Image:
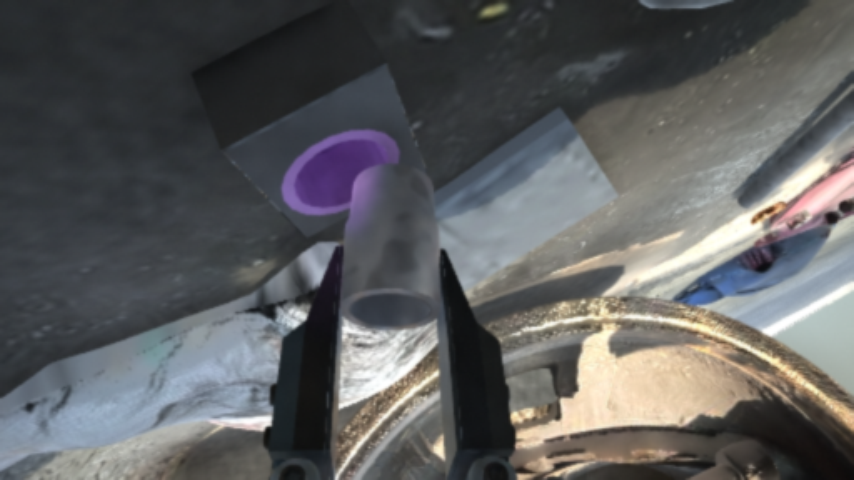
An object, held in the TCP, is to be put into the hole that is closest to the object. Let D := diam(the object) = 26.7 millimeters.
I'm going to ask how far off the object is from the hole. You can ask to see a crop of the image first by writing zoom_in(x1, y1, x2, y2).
zoom_in(210, 20, 570, 380)
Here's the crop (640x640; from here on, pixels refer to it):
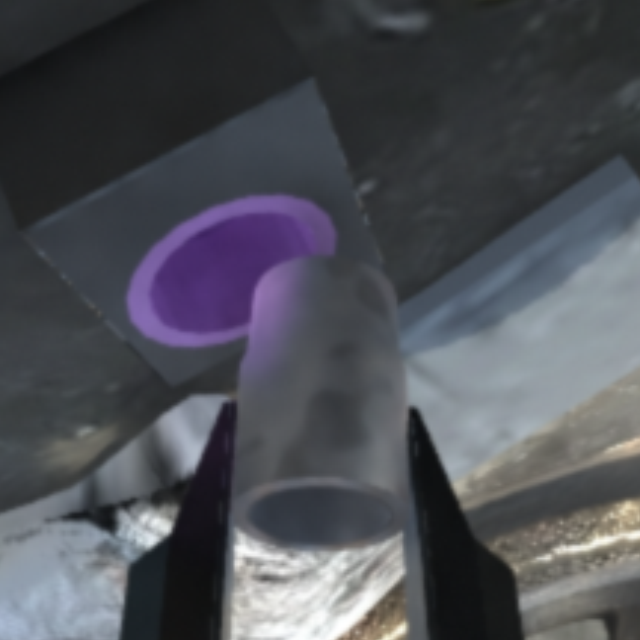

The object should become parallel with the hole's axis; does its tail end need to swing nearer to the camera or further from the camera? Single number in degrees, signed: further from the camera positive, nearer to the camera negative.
8

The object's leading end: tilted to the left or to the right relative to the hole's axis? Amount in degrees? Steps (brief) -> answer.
Leading end at [325, 299]
30 mm back along its center line: [321, 457]
If it were straight, that would be at [404, 444]
The difference has a component of 79.6 px to the left
At about 6.46 px/mm, that's 79.6 / 6.46 = 12.3 mm
Its tail end leans asin(12.3 / 30) = 24° that way, so its leading end points to the right
Answer: right, 24°

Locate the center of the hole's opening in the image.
[235, 276]

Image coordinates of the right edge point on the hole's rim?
[314, 235]

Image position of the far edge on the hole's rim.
[260, 317]

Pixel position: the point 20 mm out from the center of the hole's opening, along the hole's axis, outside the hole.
[280, 365]

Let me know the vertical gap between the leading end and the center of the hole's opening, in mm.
13.0 mm

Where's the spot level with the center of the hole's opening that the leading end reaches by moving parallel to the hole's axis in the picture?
[294, 243]
